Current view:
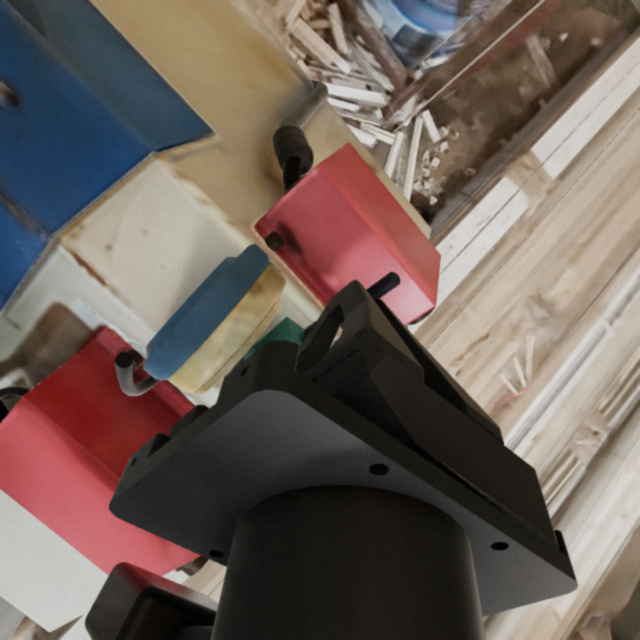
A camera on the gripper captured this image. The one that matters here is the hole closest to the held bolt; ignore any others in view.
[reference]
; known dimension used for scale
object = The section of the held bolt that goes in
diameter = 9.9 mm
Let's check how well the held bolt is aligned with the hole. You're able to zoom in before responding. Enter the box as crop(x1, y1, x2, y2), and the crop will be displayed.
crop(260, 290, 360, 390)
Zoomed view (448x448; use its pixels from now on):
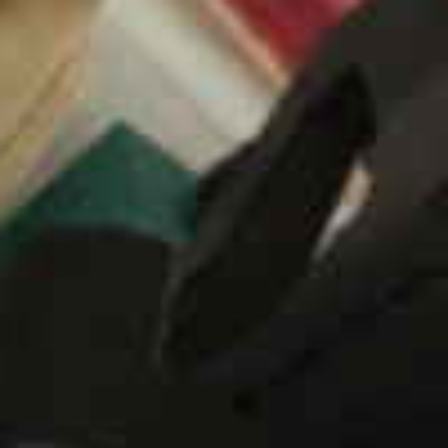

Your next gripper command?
Swing the held bolt's rear end 4.2° toward the top of the picture and 16.6° further from the camera, pivoting on its leading end. Shift the held bolt 1.7 mm further from the camera. Then slide it straight in.

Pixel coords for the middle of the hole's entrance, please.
(211, 232)

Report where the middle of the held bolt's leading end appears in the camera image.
(234, 213)

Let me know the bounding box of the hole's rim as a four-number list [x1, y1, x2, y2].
[172, 189, 249, 275]

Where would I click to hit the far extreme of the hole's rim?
(225, 219)

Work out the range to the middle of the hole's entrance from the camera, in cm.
21.2 cm

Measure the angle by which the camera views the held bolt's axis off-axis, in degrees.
53.3

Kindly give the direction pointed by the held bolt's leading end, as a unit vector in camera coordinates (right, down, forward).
[-0.66, 0.49, 0.57]

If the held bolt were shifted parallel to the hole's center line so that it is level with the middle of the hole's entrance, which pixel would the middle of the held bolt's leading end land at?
(207, 236)
